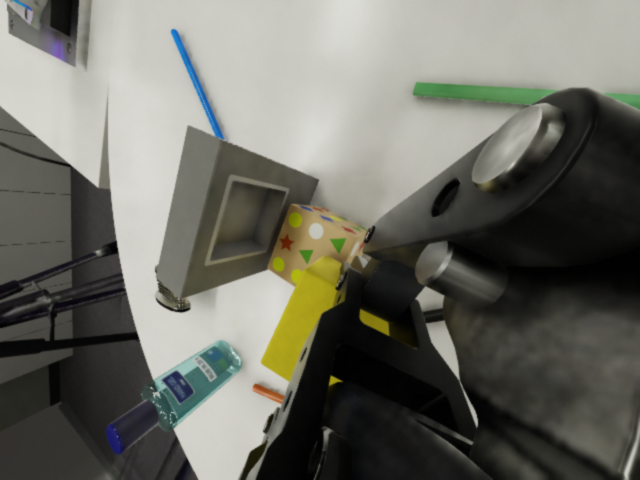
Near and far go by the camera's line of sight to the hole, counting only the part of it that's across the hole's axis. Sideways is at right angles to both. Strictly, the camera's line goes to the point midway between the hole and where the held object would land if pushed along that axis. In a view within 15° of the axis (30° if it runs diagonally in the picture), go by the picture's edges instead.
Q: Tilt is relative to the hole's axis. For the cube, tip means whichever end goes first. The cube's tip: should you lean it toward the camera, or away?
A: away
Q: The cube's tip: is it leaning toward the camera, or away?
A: toward
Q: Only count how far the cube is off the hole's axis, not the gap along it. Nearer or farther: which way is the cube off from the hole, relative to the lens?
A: Nearer
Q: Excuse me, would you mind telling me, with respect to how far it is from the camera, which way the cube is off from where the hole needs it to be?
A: Too near the camera
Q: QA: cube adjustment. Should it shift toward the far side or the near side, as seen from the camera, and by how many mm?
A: Far side, 2.4 mm
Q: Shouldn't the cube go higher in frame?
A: Yes
